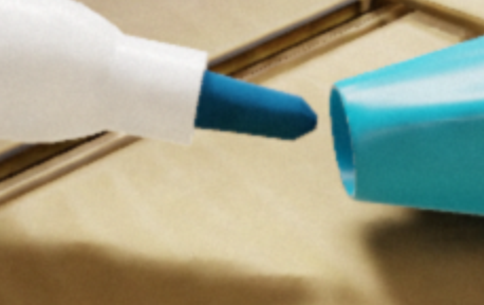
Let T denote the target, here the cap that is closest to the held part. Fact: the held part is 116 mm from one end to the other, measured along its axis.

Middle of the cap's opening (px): [341, 141]
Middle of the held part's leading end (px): [316, 122]
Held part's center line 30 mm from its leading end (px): [37, 66]
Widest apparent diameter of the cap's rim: 108 px
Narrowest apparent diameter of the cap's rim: 18 px
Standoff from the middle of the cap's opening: 2.5 mm
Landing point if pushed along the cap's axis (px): [341, 119]
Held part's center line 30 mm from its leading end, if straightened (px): [31, 152]

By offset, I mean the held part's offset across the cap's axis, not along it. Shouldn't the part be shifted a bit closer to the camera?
No

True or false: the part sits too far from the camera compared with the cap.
False

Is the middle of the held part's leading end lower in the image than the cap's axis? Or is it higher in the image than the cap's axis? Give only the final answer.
Higher

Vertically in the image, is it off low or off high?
High

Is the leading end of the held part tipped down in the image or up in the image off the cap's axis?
Down
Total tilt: 18 deg
